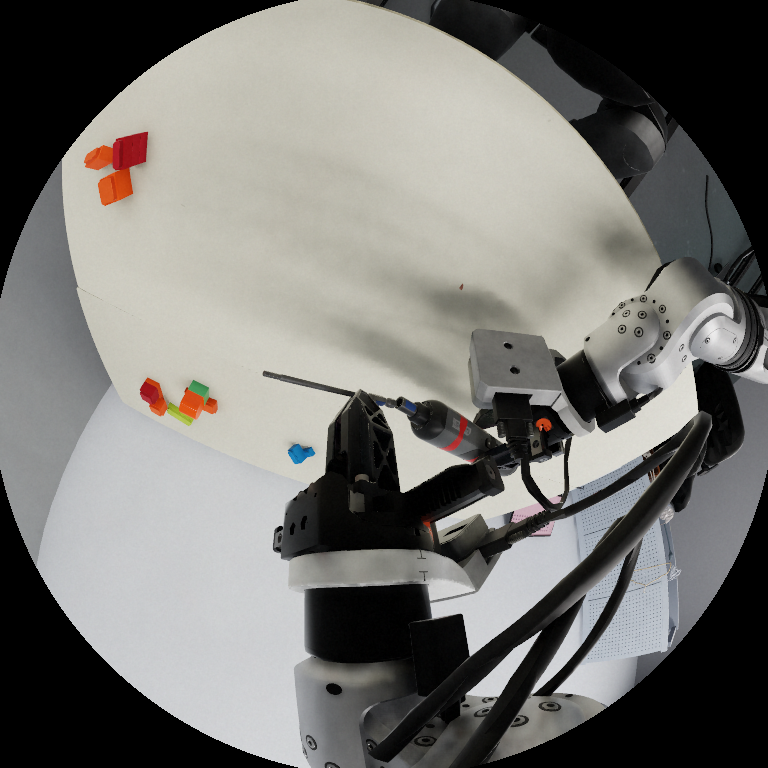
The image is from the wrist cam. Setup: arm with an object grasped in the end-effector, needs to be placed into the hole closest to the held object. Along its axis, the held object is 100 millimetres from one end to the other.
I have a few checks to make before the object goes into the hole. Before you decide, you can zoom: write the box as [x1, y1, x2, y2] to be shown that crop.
[340, 360, 440, 460]
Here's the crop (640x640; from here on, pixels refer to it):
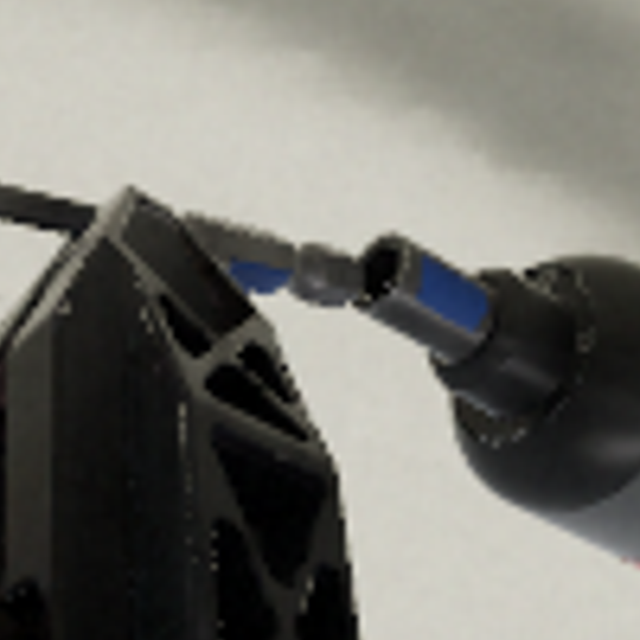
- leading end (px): (345, 280)
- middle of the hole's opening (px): (376, 270)
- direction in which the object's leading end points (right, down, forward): [0.66, 0.20, 0.72]
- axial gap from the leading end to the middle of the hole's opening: 3.3 mm
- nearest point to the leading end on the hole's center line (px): (355, 258)
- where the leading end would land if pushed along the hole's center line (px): (366, 292)
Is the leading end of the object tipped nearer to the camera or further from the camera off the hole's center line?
further
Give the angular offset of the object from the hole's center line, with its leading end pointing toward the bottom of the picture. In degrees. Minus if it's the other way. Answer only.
-11
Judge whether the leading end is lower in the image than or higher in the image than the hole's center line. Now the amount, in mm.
2.7 mm lower
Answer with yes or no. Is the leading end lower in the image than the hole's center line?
yes
